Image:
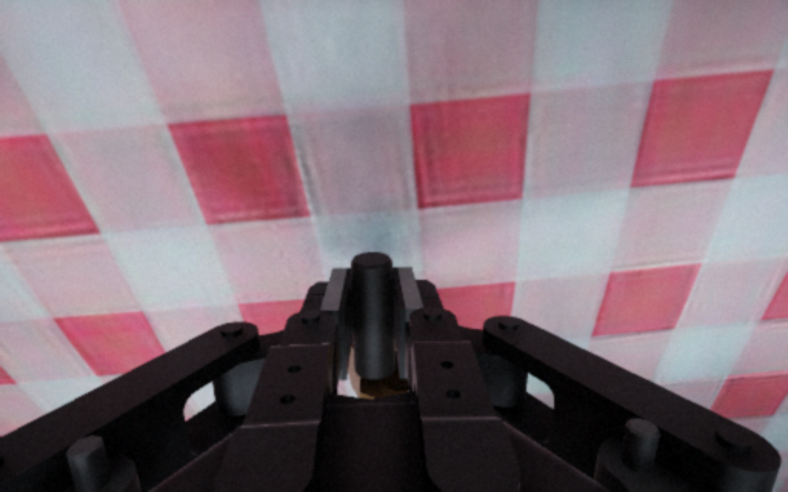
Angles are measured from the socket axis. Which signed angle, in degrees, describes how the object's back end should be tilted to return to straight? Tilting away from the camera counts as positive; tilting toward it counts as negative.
-14°
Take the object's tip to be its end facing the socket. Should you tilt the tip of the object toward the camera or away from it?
away
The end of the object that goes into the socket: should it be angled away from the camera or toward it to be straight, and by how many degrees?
Away from the camera, 14°
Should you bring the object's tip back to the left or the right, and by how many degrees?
The right, 8°
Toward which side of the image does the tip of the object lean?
Left
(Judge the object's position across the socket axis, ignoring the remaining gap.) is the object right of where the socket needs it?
no
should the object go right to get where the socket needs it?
yes
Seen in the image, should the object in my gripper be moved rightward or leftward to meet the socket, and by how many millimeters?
Rightward, 10.0 mm
